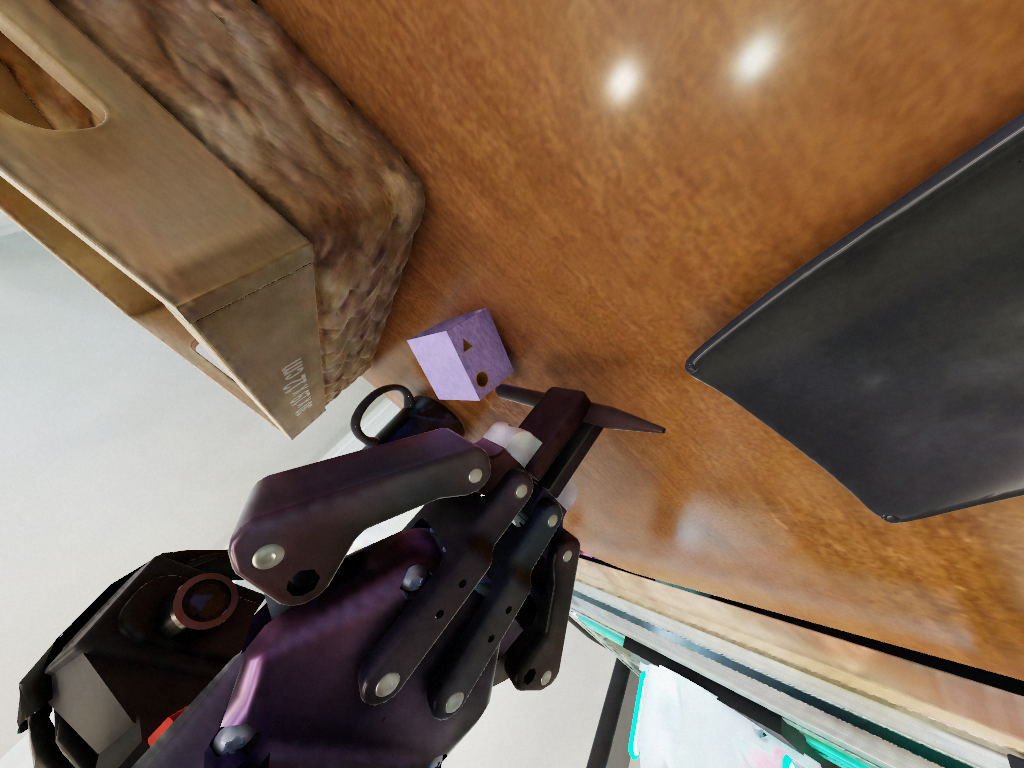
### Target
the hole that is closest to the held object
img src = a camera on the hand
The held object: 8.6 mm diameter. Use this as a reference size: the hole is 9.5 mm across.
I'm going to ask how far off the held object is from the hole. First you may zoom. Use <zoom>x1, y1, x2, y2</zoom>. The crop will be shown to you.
<zoom>450, 340, 550, 440</zoom>
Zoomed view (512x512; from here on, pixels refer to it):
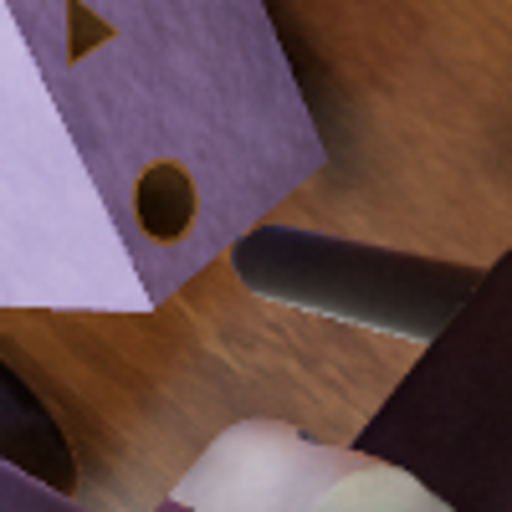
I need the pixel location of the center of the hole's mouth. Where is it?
(165, 201)
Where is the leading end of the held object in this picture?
(249, 256)
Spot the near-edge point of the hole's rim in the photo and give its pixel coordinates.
(135, 201)
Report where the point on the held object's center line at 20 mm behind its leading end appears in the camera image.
(346, 279)
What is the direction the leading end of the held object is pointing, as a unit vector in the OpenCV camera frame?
[-0.55, -0.11, 0.83]
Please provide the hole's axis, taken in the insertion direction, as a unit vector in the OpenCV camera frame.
[-0.73, 0.02, 0.69]
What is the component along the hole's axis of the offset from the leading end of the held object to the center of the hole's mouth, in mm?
17
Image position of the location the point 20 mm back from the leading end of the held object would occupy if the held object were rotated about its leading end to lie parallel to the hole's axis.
(378, 255)
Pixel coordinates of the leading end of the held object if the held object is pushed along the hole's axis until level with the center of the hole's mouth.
(155, 256)
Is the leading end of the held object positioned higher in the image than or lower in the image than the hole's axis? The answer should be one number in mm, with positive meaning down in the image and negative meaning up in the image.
7
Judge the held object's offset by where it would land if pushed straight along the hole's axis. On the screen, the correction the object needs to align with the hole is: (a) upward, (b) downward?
(a) upward
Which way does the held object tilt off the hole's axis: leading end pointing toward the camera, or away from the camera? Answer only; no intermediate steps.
away
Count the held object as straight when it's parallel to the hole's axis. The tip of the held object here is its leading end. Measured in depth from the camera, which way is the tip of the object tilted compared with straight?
Away from the camera
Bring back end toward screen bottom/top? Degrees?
Toward screen top, 7°
